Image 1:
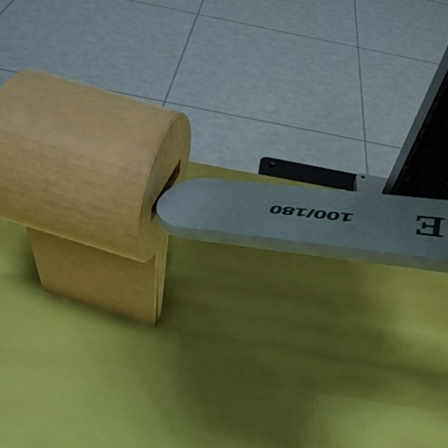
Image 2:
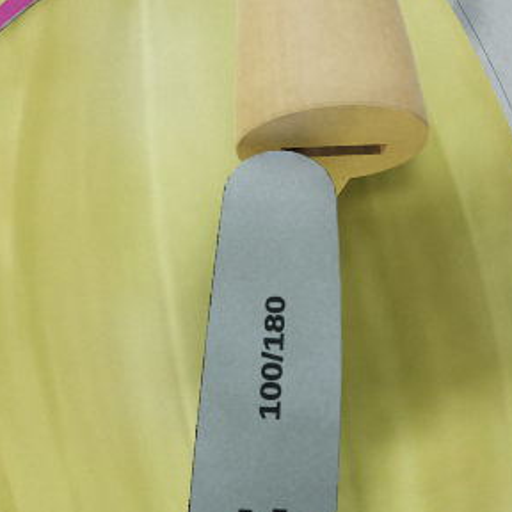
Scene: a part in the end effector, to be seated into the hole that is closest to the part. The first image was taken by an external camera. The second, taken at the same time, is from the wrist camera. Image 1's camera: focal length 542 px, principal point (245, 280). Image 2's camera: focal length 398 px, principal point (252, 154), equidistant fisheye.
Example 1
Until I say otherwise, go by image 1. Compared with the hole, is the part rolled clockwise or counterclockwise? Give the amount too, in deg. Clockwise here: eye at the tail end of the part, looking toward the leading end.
1° clockwise

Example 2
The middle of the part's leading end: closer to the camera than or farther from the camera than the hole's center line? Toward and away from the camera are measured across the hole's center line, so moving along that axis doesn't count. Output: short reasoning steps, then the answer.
Image 1: leading end at (161, 203), hole at (166, 189)
Image 2: leading end at (281, 155), hole at (333, 151)
Let g be the gap along the axis, d the offset away from image 1's camera, and s the offset downward in image 1
s ≈ 3.5 mm
In image 1 it looks -0.3 mm out along the axis: 0.97 g + 0.24 d = -0.3
In image 2 it looks -9.7 mm across the axis (right is positive): 0.63 d - 0.78 s = -9.7
Solving: g = 2.4 mm, d = -11.1 mm
Answer: closer

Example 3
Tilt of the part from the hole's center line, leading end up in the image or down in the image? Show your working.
Leading end at (161, 203)
50 mm back along its center line: (373, 226)
If it were straight, that would be at (363, 264)
The difference has a component of 38.3 px up in the image
At about 4.53 px/mm, that's 38.3 / 4.53 = 8.5 mm
Its tail end leans asin(8.5 / 50) = 10° that way, so its leading end points down in the image
Answer: down

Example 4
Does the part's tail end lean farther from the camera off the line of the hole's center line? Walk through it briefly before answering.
If it were straight, the part would be seen about 76° from end-on
It's seen about 63° from end-on
Its tail end leans 76 - 63 = 13° closer to the camera, so its leading end points farther from the camera
Answer: no
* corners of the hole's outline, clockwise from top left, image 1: (180, 157), (179, 173), (150, 223), (151, 207)
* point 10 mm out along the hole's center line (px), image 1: (203, 200)
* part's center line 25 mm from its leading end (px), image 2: (276, 285)
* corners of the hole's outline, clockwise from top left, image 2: (280, 148), (388, 143), (382, 154), (280, 158)
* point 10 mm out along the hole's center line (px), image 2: (337, 199)
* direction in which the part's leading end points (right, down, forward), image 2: [0.07, -0.79, 0.61]
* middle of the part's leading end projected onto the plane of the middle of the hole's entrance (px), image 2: (280, 143)
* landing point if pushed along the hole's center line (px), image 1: (151, 200)
